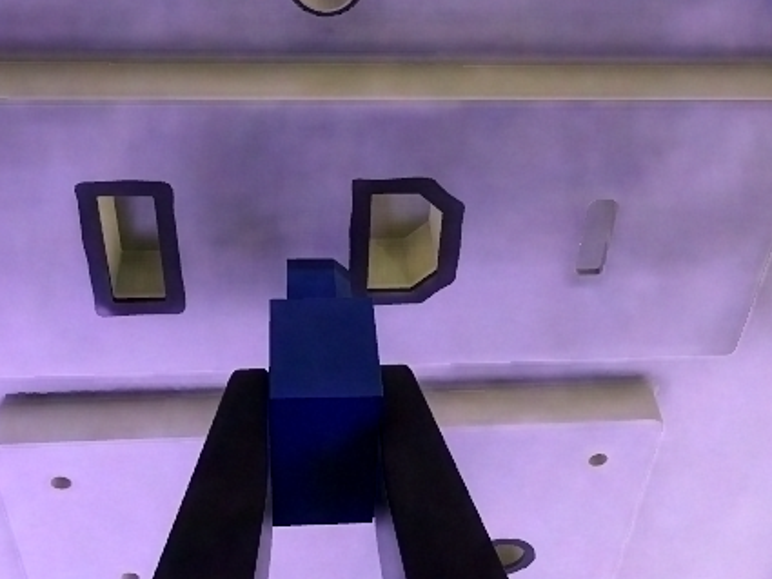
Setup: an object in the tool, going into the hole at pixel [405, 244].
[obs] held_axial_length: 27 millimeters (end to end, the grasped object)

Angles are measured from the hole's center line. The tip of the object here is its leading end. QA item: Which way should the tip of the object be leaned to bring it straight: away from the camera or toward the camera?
The tip should be leaned 4.6° toward the camera.

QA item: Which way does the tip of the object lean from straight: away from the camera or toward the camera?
The tip leans 4.6° away from the camera.

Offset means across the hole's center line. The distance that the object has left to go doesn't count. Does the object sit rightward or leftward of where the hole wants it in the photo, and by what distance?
Leftward, 12.5 mm

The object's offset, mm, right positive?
-12.5 mm

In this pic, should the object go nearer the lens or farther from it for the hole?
Farther

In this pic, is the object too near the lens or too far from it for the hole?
Too near

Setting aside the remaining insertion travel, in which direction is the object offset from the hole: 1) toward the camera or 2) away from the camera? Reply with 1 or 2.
1
